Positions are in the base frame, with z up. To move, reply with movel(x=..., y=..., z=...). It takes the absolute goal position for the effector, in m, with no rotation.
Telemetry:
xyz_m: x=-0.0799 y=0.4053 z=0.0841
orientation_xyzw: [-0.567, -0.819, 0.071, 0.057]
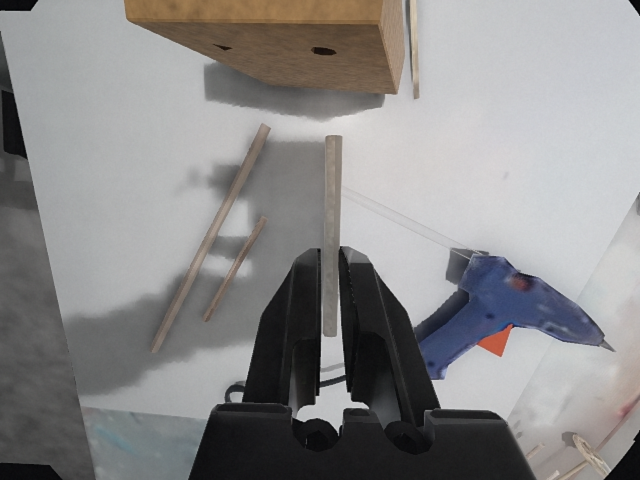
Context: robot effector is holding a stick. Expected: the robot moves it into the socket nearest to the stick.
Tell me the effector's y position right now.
0.4053 m

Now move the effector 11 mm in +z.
movel(x=-0.0799, y=0.4053, z=0.0951)
